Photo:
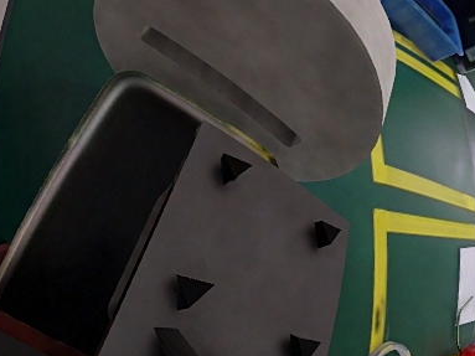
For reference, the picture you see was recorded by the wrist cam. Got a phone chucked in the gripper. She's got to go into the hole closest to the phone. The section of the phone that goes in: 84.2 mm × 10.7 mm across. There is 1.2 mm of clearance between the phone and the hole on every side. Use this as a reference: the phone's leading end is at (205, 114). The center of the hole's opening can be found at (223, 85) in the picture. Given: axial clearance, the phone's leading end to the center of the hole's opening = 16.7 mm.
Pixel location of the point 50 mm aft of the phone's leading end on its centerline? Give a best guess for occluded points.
(154, 214)
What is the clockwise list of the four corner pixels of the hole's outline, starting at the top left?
(145, 23), (304, 140), (288, 148), (139, 39)
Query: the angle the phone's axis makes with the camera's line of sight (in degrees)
58 degrees
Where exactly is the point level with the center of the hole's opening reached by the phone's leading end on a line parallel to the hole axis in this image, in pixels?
(222, 88)
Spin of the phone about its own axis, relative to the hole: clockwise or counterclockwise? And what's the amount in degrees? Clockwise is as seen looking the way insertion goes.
0 degrees
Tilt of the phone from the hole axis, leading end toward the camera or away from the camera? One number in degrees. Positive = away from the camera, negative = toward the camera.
1
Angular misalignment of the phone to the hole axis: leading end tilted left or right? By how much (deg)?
Left, 5 degrees
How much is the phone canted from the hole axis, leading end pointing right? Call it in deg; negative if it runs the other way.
-5
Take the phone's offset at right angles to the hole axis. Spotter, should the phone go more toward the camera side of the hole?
Yes
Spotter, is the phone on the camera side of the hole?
No
